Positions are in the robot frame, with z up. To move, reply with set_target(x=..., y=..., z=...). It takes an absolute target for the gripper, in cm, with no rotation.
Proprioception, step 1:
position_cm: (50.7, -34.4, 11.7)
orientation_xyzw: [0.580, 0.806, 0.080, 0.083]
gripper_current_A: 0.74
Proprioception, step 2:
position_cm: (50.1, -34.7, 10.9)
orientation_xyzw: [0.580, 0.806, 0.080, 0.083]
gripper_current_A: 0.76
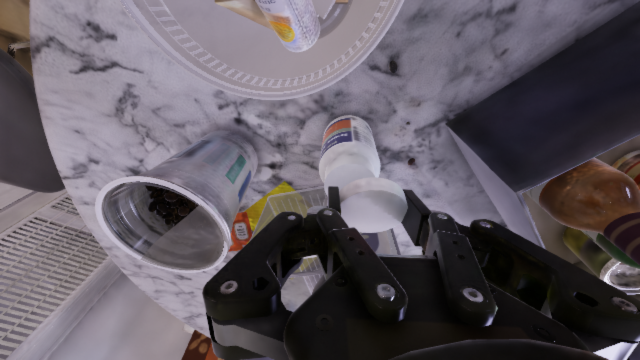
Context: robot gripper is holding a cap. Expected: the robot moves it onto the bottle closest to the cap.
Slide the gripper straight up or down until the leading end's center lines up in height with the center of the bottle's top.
set_target(x=50.1, y=-34.7, z=8.8)
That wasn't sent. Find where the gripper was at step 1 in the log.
(50.7, -34.4, 11.7)
